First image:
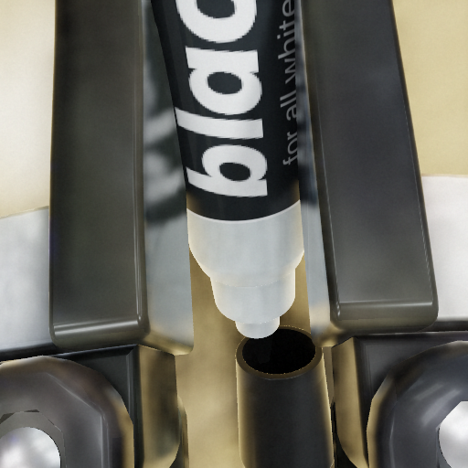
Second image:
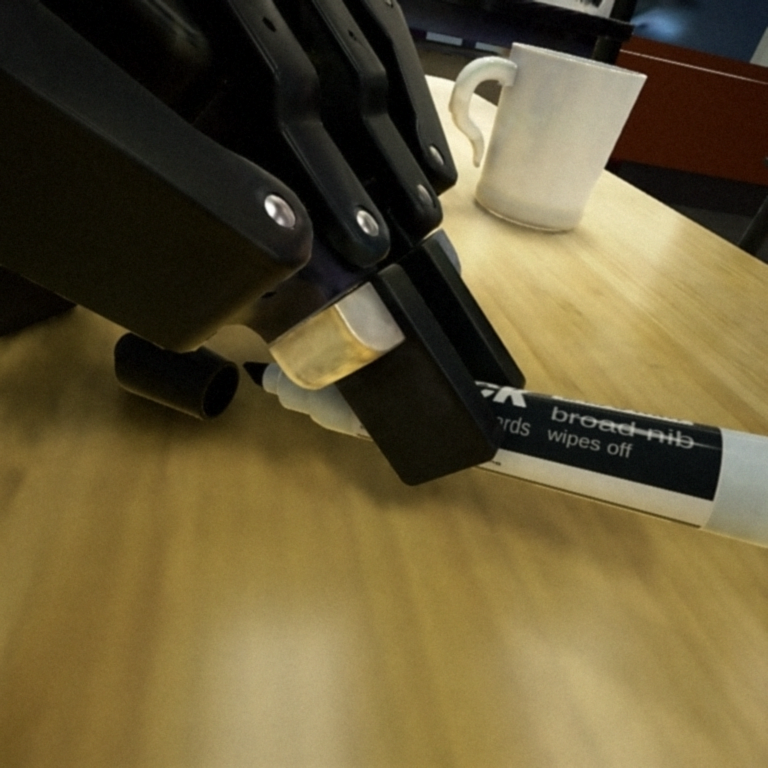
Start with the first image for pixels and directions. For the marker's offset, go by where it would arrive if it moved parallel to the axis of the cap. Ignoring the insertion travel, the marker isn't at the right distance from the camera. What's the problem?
It's too close to the camera.
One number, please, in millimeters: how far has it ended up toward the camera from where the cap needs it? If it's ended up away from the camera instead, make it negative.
+7.4 mm
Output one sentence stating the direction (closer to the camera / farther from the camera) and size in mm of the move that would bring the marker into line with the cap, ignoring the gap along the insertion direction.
Move it 7.4 mm farther from the camera.
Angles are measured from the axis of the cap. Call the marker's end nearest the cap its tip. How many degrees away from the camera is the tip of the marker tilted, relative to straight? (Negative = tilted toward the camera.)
13°
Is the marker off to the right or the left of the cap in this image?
The left
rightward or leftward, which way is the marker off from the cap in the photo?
leftward
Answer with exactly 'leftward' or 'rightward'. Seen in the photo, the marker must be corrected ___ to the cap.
rightward
